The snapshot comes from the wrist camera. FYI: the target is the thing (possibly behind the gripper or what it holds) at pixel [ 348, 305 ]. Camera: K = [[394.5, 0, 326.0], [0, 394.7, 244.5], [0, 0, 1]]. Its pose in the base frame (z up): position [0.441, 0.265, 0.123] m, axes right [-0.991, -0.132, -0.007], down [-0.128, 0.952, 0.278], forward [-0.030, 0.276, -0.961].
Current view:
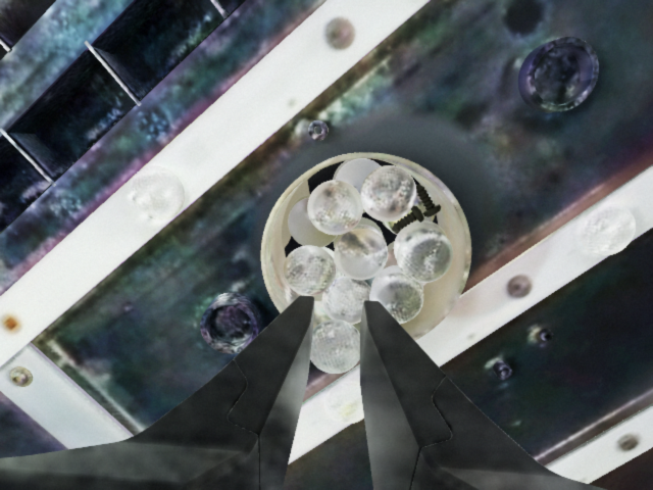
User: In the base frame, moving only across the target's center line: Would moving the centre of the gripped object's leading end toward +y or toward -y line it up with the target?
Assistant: -y
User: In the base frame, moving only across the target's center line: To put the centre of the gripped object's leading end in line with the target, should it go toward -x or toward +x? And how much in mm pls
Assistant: -x, 2.9 mm
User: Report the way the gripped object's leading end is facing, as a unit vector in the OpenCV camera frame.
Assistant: [0.01, -0.17, 0.99]
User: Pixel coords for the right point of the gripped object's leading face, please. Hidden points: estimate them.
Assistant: (363, 343)
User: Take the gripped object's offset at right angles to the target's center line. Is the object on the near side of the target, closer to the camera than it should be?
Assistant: No
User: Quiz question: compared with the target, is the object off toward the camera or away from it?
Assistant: Away from it
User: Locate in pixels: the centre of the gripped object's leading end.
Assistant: (334, 345)
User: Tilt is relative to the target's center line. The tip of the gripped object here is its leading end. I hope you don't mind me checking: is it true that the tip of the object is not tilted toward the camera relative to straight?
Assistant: Yes
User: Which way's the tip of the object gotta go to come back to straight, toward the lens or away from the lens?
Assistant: Toward
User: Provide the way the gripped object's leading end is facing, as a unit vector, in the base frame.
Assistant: [-0.02, 0.11, -0.99]
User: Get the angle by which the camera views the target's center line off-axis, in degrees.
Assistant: 25 deg
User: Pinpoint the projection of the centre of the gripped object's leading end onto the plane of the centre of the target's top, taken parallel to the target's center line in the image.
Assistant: (334, 330)
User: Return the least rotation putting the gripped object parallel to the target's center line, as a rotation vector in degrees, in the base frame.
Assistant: [-7, -1, 0]
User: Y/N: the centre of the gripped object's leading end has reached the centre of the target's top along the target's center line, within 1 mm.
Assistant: no
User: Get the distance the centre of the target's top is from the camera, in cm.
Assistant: 11.7 cm
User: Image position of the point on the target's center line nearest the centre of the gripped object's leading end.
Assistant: (350, 318)
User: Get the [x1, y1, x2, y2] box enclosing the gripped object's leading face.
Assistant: [306, 318, 363, 371]
